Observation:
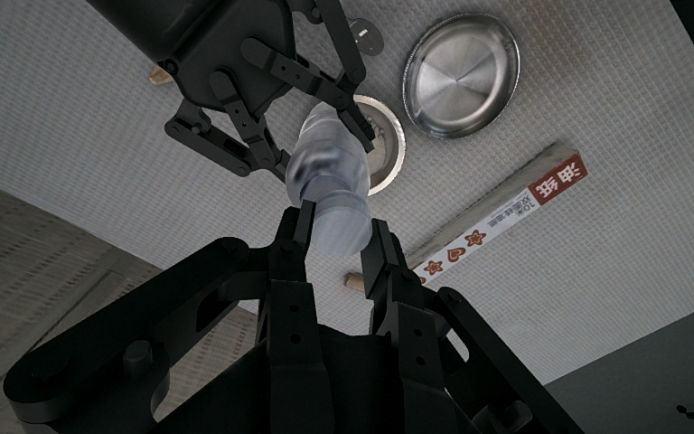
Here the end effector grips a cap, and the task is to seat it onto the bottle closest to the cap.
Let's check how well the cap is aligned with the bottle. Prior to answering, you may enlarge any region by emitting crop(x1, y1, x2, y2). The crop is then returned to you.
crop(280, 150, 410, 280)
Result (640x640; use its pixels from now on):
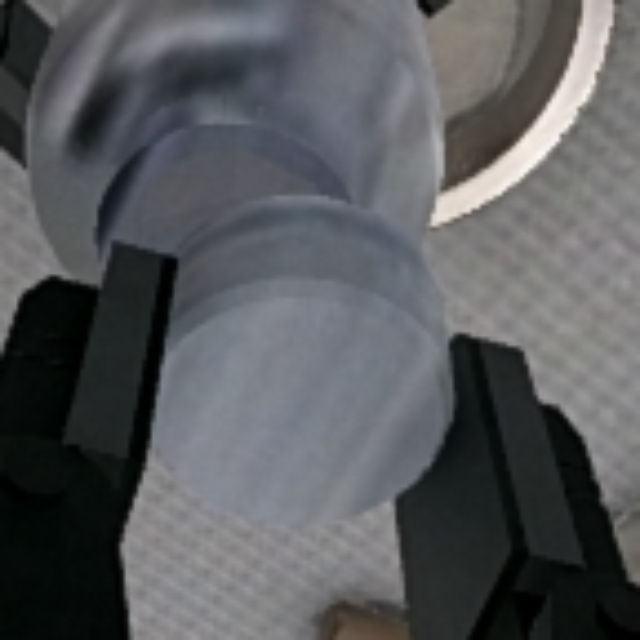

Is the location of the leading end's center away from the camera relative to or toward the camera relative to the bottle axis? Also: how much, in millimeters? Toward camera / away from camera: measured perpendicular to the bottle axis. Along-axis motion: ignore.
Toward, 1 mm

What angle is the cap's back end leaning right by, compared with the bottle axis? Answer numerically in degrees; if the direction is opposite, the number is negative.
0

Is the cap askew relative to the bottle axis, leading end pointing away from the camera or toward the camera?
Toward

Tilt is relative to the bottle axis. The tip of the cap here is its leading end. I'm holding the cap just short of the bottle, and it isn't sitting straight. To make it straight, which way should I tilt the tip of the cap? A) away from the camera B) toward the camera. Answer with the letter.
A
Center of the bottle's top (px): [222, 303]
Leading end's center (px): [298, 319]
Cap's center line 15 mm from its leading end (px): [297, 408]
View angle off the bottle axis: 31°
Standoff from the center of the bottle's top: 4 mm
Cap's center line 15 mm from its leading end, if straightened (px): [298, 399]
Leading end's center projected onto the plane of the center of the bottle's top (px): [299, 302]
